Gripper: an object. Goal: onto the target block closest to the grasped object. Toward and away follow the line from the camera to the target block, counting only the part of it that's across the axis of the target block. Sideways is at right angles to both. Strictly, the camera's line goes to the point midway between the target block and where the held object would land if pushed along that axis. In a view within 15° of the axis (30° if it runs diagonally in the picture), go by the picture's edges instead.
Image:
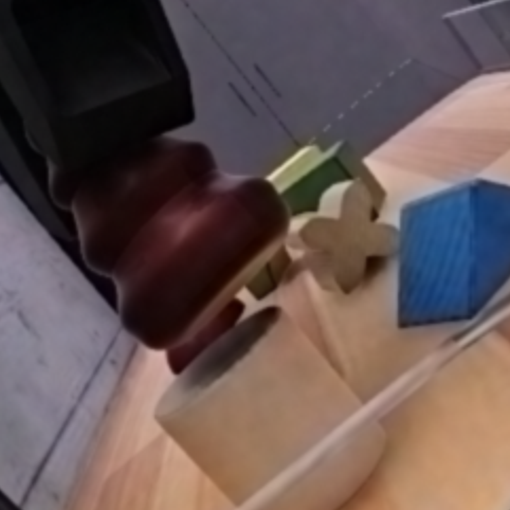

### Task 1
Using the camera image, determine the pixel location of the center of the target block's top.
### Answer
[214, 358]
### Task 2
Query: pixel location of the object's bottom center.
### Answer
[232, 290]
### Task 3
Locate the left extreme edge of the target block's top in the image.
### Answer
[150, 415]
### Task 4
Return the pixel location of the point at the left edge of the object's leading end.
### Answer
[167, 357]
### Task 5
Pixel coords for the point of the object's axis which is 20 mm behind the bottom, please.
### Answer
[147, 205]
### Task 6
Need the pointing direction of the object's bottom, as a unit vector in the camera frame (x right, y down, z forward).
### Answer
[0.71, 0.70, 0.13]
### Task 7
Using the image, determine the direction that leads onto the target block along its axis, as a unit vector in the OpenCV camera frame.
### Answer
[0.59, 0.73, 0.35]
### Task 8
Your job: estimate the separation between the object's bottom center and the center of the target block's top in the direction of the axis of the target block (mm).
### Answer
7.3
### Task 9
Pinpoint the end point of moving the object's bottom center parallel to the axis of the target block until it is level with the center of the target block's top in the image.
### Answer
[260, 324]
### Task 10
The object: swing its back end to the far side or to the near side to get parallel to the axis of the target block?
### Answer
Near side
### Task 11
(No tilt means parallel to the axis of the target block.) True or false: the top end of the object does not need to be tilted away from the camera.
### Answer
True
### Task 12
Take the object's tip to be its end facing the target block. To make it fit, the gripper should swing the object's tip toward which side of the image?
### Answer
Left
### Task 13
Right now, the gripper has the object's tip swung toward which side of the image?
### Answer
Right
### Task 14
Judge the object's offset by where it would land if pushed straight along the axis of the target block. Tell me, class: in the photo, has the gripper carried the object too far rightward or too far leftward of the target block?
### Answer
It has carried it too far rightward.
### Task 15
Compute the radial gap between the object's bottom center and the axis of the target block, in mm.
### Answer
10.3
